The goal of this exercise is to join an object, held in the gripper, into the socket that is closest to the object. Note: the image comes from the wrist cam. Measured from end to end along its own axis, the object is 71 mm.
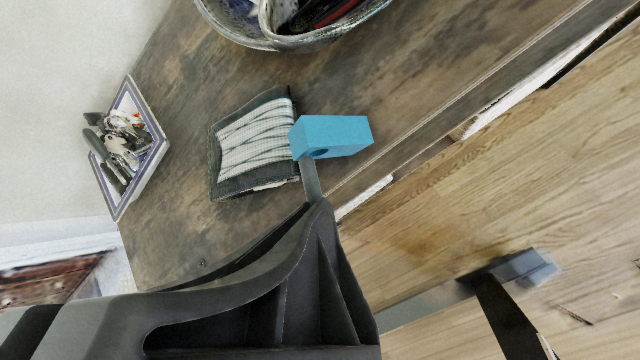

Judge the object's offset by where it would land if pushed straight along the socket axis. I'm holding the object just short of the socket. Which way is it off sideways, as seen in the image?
Left.
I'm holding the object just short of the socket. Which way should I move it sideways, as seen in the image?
Right.
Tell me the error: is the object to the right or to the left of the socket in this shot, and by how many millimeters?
To the left, 9 millimeters
